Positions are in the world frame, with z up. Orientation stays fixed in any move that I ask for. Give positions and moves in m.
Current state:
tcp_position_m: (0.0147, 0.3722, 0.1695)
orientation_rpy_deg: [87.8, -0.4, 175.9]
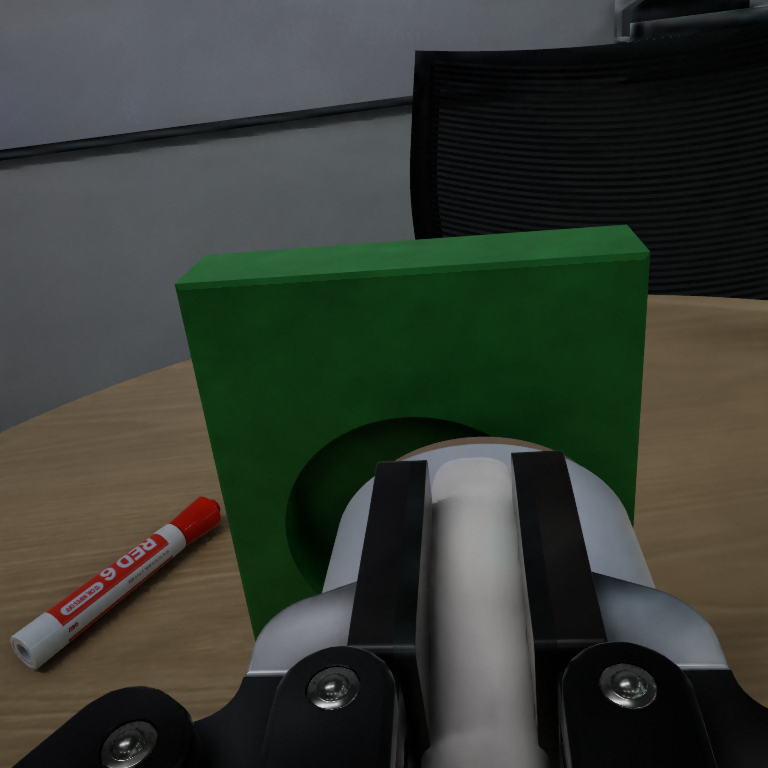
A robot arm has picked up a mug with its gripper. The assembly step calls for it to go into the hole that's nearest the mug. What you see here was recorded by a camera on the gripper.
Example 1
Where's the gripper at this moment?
(0.0147, 0.3722, 0.1695)
